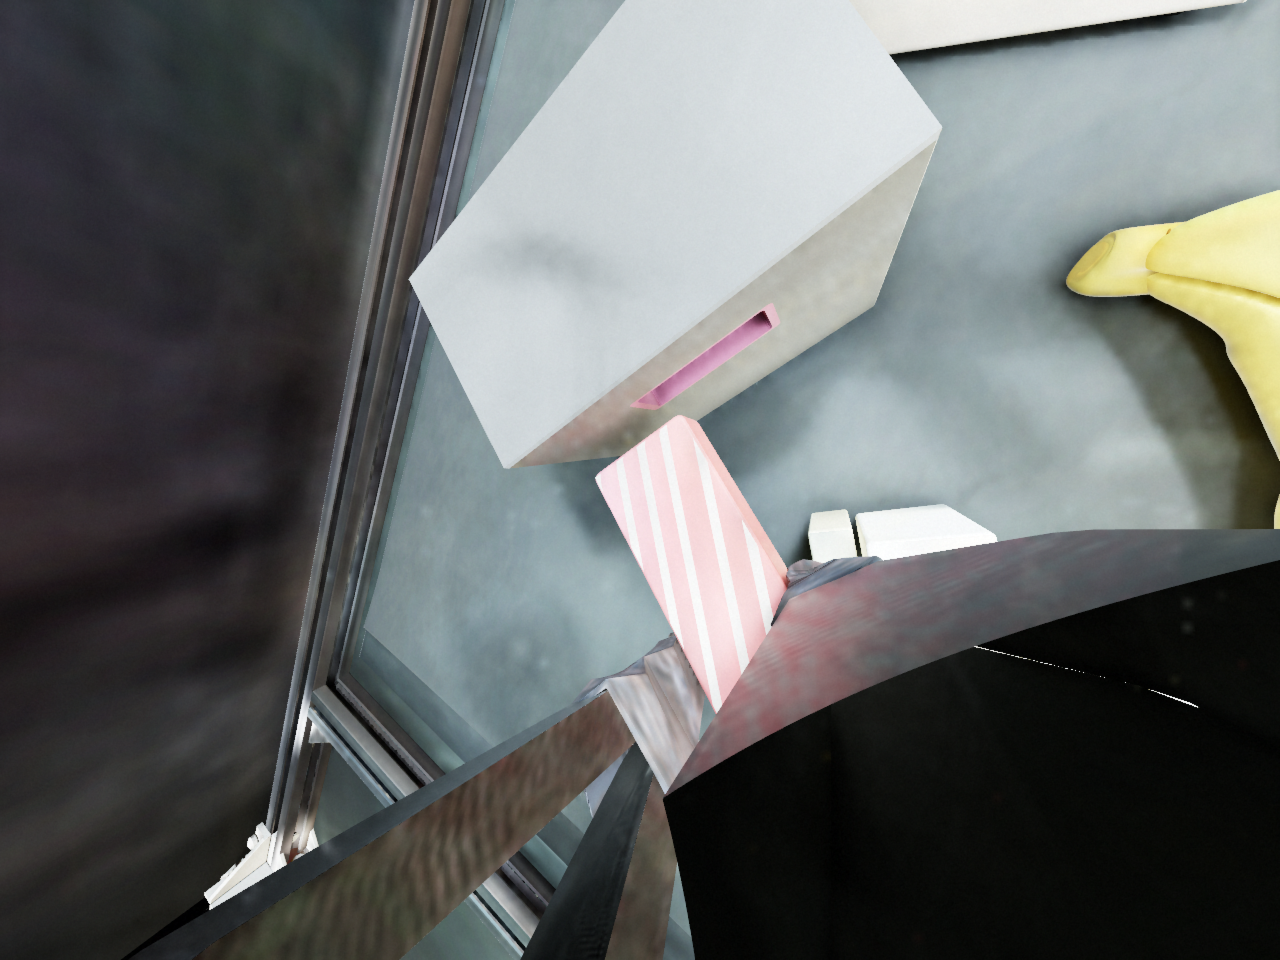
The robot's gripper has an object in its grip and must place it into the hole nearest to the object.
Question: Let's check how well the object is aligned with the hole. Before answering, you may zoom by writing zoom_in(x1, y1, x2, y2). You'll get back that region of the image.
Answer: zoom_in(320, 220, 900, 800)
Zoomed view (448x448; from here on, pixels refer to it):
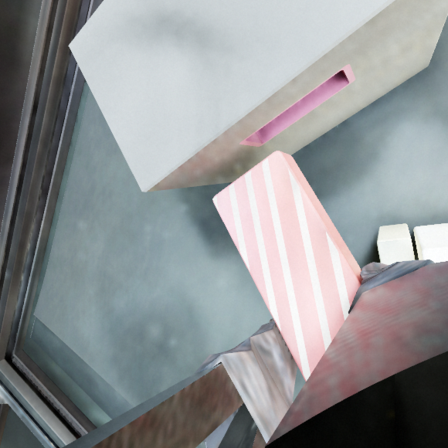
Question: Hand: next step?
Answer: Tilt the object's rear end 7 deg further from the camera, pivoting on its leading end. Move the object 20 mm to the right and 4 mm nearer to the camera. Then guide it straight in.
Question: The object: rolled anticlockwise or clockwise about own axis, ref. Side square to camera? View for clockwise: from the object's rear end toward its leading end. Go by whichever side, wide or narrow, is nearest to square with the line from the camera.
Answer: anticlockwise
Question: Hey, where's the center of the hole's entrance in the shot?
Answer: [297, 111]
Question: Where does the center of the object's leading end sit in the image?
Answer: [249, 175]
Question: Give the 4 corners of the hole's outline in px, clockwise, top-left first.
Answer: [244, 140], [342, 69], [349, 83], [263, 143]
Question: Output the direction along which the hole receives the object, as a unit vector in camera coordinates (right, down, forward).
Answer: [-0.48, -0.87, 0.12]
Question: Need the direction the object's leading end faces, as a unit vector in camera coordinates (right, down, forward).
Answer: [-0.47, -0.85, 0.23]
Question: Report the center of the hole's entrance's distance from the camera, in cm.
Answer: 8.7 cm
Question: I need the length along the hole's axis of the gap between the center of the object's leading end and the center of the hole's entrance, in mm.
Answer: 8 mm
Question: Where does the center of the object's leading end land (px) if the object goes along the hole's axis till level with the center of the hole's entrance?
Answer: [237, 153]
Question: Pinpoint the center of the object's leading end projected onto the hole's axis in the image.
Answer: [311, 135]
